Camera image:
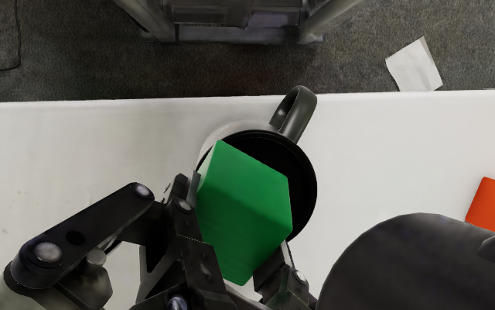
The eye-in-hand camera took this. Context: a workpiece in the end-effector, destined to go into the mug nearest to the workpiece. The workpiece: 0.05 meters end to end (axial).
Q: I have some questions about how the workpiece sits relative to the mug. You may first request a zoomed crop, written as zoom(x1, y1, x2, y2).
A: zoom(70, 10, 370, 310)
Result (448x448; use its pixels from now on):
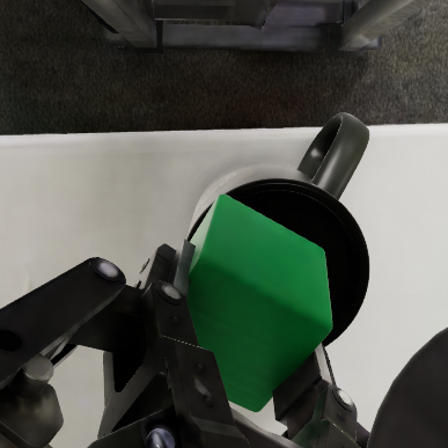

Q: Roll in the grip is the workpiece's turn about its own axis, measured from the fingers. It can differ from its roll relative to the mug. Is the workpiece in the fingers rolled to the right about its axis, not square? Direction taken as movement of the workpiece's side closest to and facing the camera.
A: No

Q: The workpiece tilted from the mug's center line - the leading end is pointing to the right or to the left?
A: Right

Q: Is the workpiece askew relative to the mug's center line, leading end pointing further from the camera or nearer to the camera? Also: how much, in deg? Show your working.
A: Leading end at [244, 263]
50 mm back along its center line: [231, 346]
If it were straight, that would be at [248, 306]
The difference has a component of 38.5 px further from the camera
At about 2.86 px/mm, that's 38.5 / 2.86 = 13.5 mm
Its back end leans asin(13.5 / 50) = 16° that way, so its leading end points nearer to the camera
Answer: Nearer, 16°

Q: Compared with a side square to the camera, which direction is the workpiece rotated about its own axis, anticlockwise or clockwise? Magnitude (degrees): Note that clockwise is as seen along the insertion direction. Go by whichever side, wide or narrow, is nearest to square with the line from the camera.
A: Clockwise, 22°

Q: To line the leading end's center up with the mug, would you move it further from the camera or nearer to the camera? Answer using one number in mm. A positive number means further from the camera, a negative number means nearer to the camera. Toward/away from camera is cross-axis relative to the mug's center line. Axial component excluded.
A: 12.1

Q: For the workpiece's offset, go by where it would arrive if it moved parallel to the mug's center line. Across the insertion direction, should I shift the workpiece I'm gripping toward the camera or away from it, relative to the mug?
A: I should shift it away from the camera.

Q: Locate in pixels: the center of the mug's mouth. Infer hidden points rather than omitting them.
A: [276, 275]

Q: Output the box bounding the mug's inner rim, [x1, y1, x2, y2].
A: [190, 190, 361, 355]

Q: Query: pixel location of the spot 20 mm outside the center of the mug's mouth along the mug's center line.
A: [281, 289]

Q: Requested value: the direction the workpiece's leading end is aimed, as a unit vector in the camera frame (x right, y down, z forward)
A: [0.05, -0.47, 0.88]

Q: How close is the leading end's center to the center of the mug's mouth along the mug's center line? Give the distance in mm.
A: 12.3 mm

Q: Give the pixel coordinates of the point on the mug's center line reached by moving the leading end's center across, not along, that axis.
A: [279, 283]

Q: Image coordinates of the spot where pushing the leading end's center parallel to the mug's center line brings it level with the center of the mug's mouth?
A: [243, 255]
